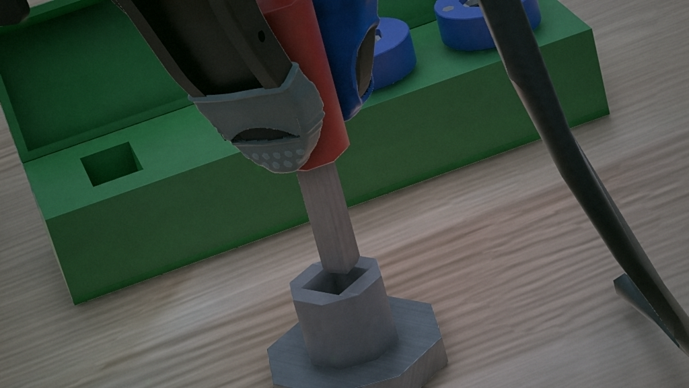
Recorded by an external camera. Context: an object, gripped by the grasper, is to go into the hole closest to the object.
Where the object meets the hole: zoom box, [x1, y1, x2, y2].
[250, 170, 400, 320]
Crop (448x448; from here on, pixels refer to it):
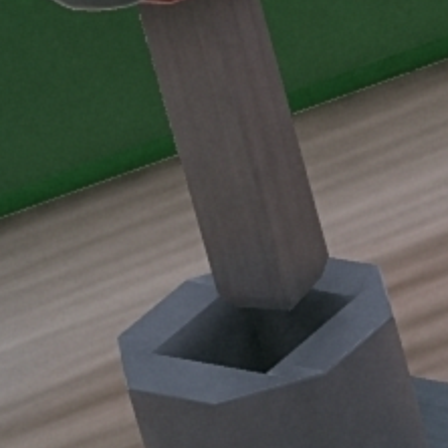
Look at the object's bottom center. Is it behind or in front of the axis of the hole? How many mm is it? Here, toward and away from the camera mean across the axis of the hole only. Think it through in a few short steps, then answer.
Bottom at (278, 293), hole at (253, 325)
Gap along the axis ≈ 2.0 mm
Pushed straight in, it lands at (284, 312)
Its miss has a component of 3.8 px away from the viewer
Scale that way ≈ 5.35 px/mm
Offset = 3.8 / 5.35 = 0.7 mm
=> 0.7 mm behind
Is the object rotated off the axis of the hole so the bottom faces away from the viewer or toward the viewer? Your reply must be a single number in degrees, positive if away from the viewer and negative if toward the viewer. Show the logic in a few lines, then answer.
Bottom at (278, 293)
20 mm back along its center line: (224, 95)
If it were straight, that would be at (222, 96)
The difference has a component of 0.0 px away from the viewer
At about 5.08 px/mm, that's 0.0 / 5.08 = 0.0 mm
Its rear end leans asin(0.0 / 20) = 0° that way
=> 0
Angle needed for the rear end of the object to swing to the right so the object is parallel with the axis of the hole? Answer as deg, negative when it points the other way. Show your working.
Bottom at (278, 293)
20 mm back along its center line: (224, 95)
If it were straight, that would be at (222, 96)
The difference has a component of 1.3 px to the right
At about 11.62 px/mm, that's 1.3 / 11.62 = 0.1 mm
Its rear end leans asin(0.1 / 20) = 0° that way
=> 0
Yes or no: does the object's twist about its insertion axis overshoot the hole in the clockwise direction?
No
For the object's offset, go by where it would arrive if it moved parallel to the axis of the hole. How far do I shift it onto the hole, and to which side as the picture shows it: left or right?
2.8 mm to the left
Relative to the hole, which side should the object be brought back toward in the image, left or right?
Left
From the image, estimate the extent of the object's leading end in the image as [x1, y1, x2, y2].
[224, 270, 332, 316]
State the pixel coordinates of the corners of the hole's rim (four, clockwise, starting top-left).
(159, 350), (243, 281), (347, 299), (264, 370)
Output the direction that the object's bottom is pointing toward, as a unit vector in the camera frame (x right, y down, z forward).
[0.23, 0.87, 0.44]
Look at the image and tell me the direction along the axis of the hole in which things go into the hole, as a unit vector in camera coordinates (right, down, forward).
[0.24, 0.87, 0.44]
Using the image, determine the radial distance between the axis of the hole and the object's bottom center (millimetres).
2.9
